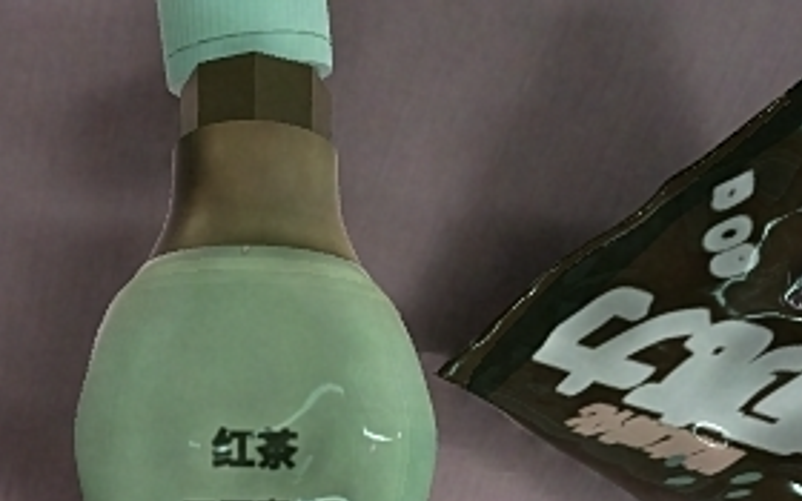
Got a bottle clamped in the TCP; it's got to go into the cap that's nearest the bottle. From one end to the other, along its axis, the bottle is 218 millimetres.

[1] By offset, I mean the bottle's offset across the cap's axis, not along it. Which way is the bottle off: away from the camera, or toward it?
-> toward
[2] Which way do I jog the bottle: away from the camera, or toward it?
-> away
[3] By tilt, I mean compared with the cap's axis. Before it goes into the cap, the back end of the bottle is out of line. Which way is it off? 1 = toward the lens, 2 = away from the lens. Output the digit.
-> 1
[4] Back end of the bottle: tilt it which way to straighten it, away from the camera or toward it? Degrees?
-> Away from the camera, 16°
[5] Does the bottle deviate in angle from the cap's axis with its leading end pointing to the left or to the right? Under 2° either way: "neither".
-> right
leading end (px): (256, 92)
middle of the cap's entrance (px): (250, 81)
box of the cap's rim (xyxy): [180, 62, 321, 97]
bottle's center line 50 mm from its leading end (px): (254, 389)
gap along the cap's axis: 5 mm
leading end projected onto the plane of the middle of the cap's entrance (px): (252, 60)
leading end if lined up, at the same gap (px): (253, 110)
